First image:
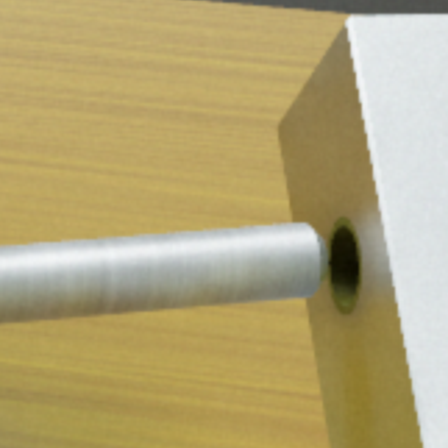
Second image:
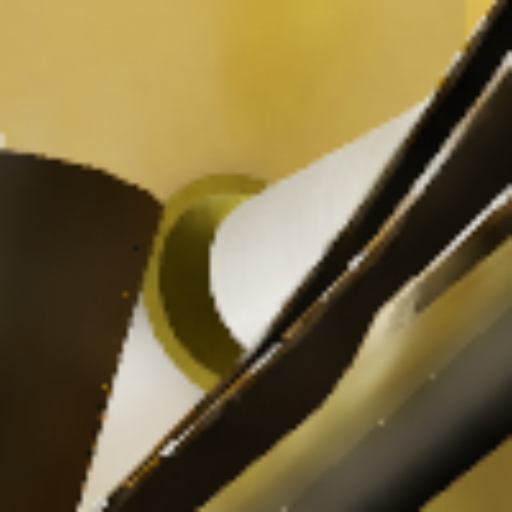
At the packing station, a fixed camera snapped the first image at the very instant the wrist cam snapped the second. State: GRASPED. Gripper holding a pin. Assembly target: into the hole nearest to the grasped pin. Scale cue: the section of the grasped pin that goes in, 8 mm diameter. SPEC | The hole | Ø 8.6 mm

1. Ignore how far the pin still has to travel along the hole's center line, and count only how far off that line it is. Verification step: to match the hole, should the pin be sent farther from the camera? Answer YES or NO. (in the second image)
YES

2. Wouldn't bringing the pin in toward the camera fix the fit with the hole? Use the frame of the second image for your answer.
No

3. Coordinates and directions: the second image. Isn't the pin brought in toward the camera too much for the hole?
Yes

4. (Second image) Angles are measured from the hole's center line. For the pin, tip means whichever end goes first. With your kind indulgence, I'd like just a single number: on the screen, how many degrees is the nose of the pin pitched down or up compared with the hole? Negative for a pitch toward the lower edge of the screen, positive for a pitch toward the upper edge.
-4°
